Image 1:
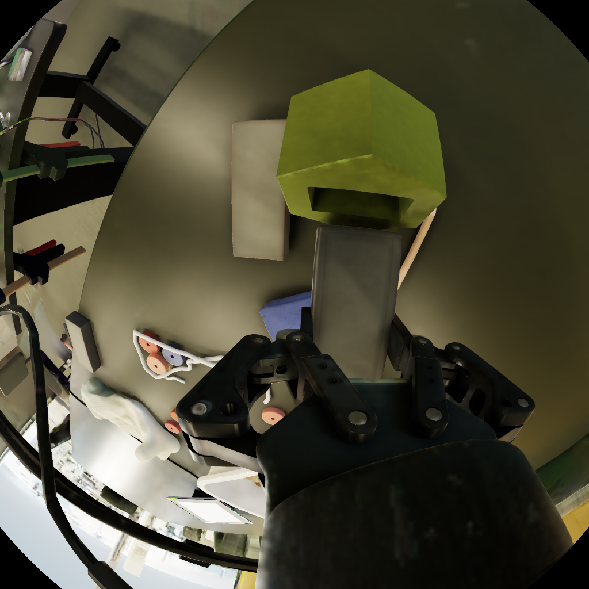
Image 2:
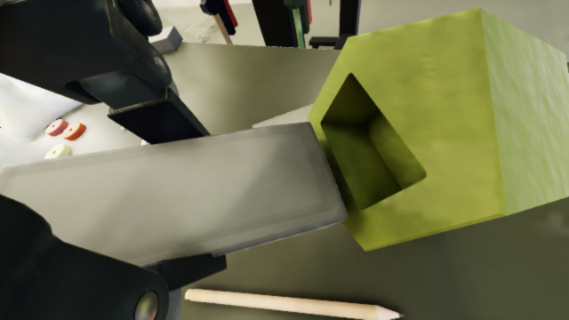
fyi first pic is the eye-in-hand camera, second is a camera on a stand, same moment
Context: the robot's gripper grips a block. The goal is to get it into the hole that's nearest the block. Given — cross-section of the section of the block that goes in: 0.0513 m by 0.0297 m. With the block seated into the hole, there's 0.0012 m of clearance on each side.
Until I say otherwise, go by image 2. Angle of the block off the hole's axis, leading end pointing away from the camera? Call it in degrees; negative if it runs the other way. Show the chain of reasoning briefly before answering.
If it were straight, the block would be seen about 57° from end-on
It's seen about 69° from end-on
Its back end leans 69 - 57 = 12° farther from the camera, so its leading end points closer to the camera
Final answer: -12
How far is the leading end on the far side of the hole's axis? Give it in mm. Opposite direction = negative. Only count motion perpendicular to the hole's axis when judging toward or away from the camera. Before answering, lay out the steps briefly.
Image 2: leading end at (320, 174), hole at (355, 140)
Image 1: leading end at (357, 229), hole at (358, 204)
Let g be the gap along the axis, d the offset away from image 2's camera, and s the offset downward in image 2
s ≈ 15.6 mm
In image 2 it looks 15.9 mm out along the axis: 0.73 g + 0.68 d - 0.09 s = 15.9
In image 1 it looks 0.0 mm across the axis (right is positive): -0.62 d + 0.78 s = 0.0
Solving: g = 5.4 mm, d = 19.6 mm
Final answer: 19.6
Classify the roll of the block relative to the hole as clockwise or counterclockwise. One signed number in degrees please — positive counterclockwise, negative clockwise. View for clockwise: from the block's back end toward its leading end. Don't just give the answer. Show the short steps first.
Across its leading end, its midline runs from (307, 136) to (338, 222)
Matched to the hole, that would run from (306, 138) to (340, 221)
So it's rolled about 6° clockwise
Final answer: -6
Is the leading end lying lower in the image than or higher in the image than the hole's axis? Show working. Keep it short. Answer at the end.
Leading end at (320, 174), hole at (355, 140)
Gap along the axis ≈ 5.4 mm
Pushed straight in, it lands at (329, 173)
Its miss has a component of 32.2 px down in the image
Scale that way ≈ 2.06 px/mm
Offset = 32.2 / 2.06 = 15.6 mm
Final answer: lower
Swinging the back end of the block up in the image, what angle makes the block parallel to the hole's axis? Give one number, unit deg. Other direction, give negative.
8
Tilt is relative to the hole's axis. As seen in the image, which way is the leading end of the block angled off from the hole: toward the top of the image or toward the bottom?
top
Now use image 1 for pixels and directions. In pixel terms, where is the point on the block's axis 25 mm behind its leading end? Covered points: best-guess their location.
(354, 268)
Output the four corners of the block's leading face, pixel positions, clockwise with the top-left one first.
(318, 222), (402, 232), (387, 234), (316, 227)
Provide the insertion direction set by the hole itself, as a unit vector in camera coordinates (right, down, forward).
[0.12, -0.99, 0.06]
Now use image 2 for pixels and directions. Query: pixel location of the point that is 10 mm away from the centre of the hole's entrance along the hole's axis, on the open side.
(336, 140)
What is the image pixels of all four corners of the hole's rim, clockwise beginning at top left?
(350, 70), (429, 175), (360, 212), (319, 123)
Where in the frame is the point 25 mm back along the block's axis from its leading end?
(274, 184)
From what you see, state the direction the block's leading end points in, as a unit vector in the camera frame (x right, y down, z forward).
[0.97, -0.18, 0.18]
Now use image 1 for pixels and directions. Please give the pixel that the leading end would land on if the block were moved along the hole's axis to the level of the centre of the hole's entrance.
(357, 221)
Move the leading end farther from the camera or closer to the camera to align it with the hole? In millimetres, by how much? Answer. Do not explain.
25.1 mm closer
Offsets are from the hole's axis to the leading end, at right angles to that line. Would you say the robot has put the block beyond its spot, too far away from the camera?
Yes
